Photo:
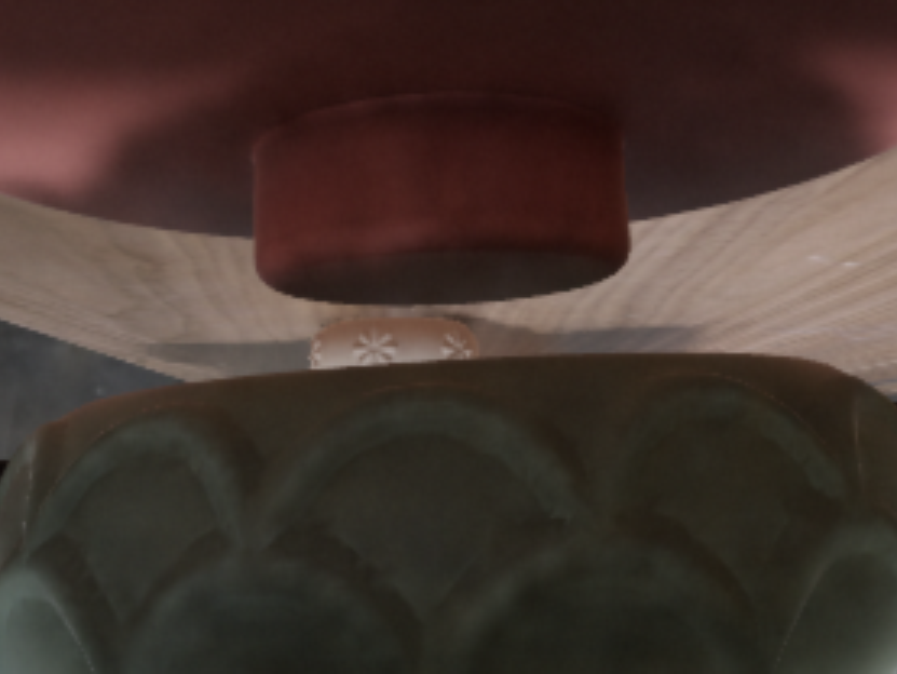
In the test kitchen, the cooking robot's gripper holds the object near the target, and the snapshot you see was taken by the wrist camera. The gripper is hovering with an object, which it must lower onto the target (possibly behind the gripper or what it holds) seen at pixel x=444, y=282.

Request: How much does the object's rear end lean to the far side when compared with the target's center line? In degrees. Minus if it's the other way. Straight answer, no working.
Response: 0
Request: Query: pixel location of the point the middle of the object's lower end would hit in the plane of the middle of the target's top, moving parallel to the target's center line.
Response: (450, 314)
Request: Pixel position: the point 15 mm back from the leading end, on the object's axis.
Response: (466, 625)
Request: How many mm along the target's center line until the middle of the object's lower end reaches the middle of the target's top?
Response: 5.7 mm
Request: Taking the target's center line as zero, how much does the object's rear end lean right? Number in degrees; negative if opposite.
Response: 1
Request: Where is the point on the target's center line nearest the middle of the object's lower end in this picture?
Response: (448, 376)
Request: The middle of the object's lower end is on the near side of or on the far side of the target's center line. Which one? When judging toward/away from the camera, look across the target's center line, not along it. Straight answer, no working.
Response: Far side
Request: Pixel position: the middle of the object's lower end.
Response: (454, 391)
